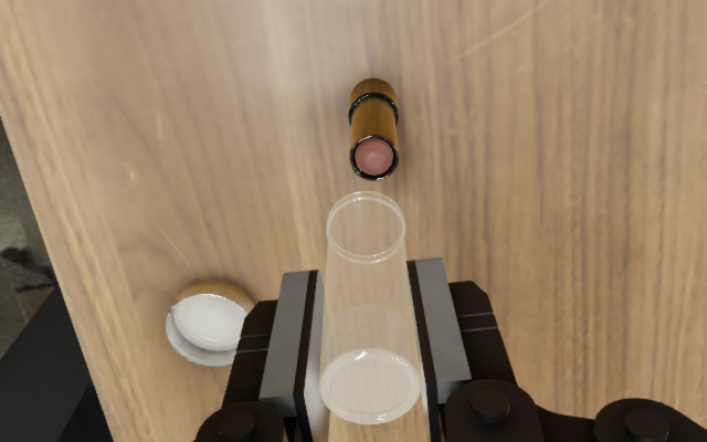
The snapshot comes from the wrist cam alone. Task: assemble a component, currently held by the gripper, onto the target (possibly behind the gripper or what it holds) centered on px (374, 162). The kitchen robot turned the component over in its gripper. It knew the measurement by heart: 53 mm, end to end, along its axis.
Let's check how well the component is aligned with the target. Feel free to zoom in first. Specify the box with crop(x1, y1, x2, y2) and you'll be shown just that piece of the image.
crop(210, 70, 470, 330)
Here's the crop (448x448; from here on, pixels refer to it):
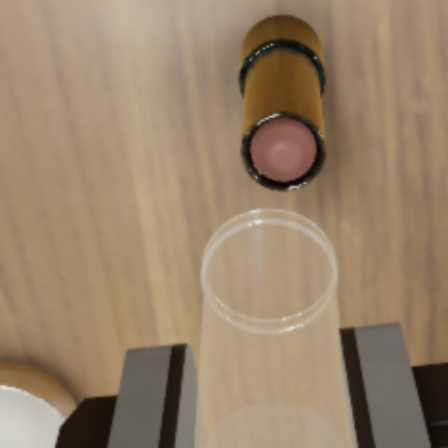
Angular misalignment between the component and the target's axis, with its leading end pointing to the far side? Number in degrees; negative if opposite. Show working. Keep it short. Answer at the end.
If it were straight, the component would be seen about 27° from end-on
It's seen about 32° from end-on
Its tail end leans 32 - 27 = 5° to the far side, so its leading end points to the near side
So: -5
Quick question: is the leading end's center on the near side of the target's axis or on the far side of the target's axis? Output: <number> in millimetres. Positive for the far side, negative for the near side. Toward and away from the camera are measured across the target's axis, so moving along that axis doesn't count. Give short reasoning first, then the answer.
Leading end at (269, 266), target at (283, 159)
Gap along the axis ≈ 48.6 mm
Pushed straight on, it lands at (270, 136)
Its miss has a component of 23.0 px to the near side
Scale that way ≈ 5.39 px/mm
Offset = 23.0 / 5.39 = 4.3 mm
So: -4.3
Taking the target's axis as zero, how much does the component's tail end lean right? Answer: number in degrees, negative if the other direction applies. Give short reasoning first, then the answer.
Leading end at (269, 266)
30 mm back along its center line: (272, 405)
If it were straight, that would be at (267, 388)
The difference has a component of 4.6 px right
At about 8.86 px/mm, that's 4.6 / 8.86 = 0.5 mm
Its tail end leans asin(0.5 / 30) = 1° that way, so its leading end points left
So: 1
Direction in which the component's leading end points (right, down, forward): [0.00, -0.52, 0.85]
